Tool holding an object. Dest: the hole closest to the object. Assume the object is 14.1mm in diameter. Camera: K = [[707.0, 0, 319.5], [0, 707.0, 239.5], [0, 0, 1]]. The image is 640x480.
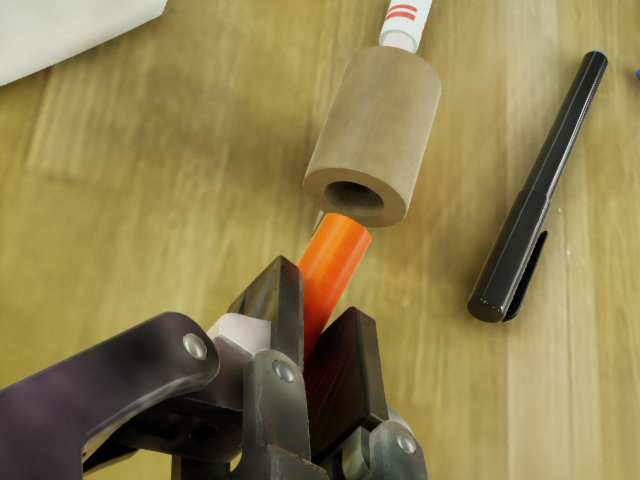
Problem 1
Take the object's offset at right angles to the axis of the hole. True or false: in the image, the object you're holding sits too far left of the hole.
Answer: False
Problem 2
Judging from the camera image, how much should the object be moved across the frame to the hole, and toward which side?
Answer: 0.9 mm toward the left
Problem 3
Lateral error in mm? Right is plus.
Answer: 0.9 mm
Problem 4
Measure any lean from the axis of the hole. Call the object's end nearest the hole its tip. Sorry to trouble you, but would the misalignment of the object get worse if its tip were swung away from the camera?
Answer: No
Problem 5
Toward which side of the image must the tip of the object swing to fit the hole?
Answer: Left
